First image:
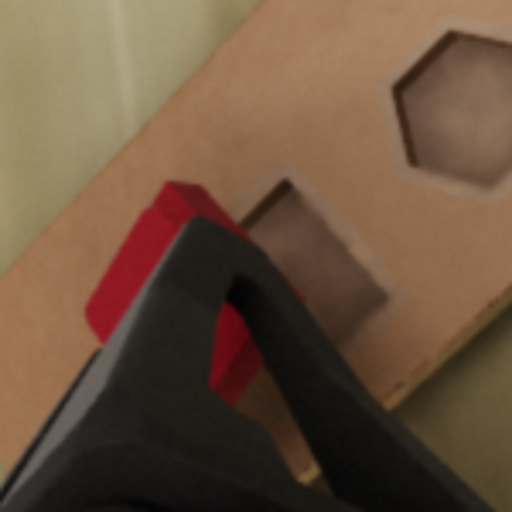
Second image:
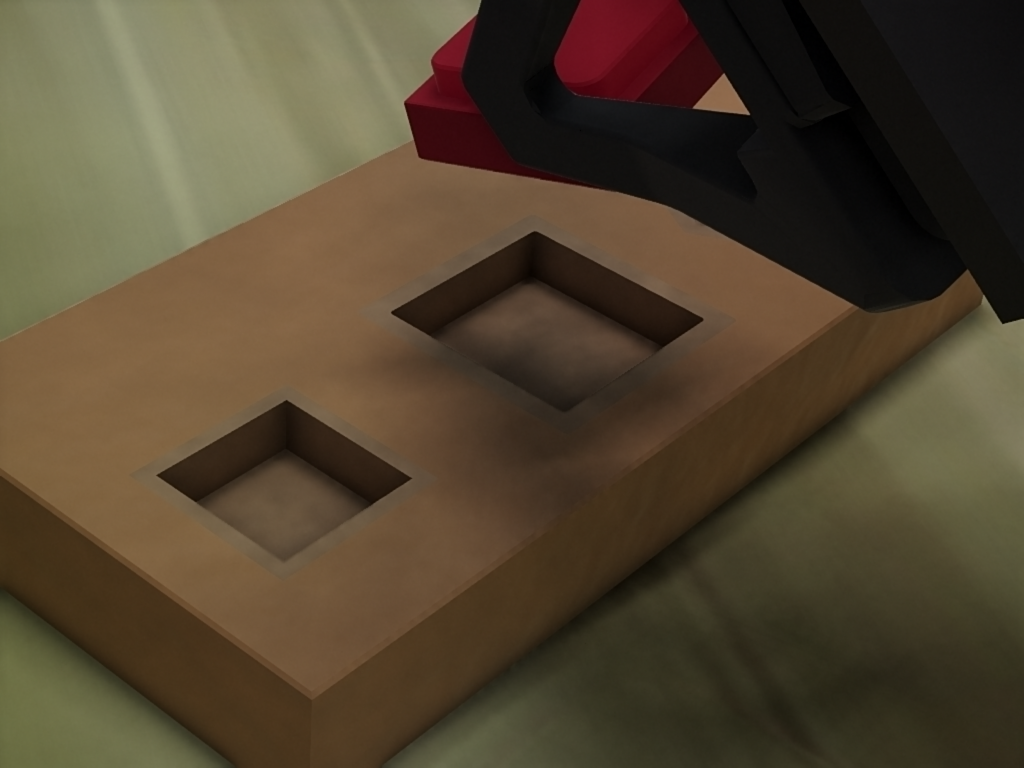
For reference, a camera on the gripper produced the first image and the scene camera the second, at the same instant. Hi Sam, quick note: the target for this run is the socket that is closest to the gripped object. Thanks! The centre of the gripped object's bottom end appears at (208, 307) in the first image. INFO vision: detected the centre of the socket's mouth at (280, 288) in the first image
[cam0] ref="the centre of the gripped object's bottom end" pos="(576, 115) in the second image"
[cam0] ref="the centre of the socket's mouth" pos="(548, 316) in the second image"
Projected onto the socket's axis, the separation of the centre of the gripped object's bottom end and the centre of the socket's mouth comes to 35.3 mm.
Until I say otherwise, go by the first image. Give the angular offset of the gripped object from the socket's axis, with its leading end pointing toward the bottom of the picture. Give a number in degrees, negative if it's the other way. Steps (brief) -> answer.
Leading end at (208, 307)
10 mm back along its center line: (169, 307)
If it were straight, that would be at (182, 309)
The difference has a component of 1.8 px toward the top of the picture
At about 5.94 px/mm, that's 1.8 / 5.94 = 0.3 mm
Its back end leans asin(0.3 / 10) = 2° that way, so its leading end points toward the bottom of the picture
Answer: +2
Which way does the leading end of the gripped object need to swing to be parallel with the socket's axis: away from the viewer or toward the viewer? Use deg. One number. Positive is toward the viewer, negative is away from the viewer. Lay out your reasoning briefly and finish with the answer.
Leading end at (208, 307)
10 mm back along its center line: (169, 307)
If it were straight, that would be at (182, 309)
The difference has a component of 14.5 px away from the viewer
At about 5.18 px/mm, that's 14.5 / 5.18 = 2.8 mm
Its back end leans asin(2.8 / 10) = 16° that way, so its leading end points toward the viewer
Answer: -16
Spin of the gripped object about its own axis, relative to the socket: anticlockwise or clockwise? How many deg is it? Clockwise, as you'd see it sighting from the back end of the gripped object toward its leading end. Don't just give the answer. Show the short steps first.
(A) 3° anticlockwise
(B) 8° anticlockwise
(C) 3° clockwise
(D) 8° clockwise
Across its leading end, its midline runs from (165, 373) to (252, 238)
Matched to the socket, that would run from (159, 364) to (259, 247)
So it's rolled about 8° anticlockwise
Answer: B
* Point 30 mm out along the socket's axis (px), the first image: (219, 290)
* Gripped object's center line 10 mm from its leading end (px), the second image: (562, 51)
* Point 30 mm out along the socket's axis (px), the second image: (567, 138)
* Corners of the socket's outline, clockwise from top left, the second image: (389, 312), (535, 230), (705, 319), (564, 413)
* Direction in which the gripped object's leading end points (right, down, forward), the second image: [0.20, 0.77, 0.60]
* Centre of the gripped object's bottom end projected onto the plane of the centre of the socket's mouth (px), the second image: (552, 327)
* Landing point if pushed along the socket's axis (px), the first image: (280, 303)
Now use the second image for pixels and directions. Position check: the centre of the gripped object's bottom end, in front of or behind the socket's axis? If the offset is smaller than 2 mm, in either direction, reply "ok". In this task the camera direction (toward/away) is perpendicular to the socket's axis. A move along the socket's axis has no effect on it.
In front
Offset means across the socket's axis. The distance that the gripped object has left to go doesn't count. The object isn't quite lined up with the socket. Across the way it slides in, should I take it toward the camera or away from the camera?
away
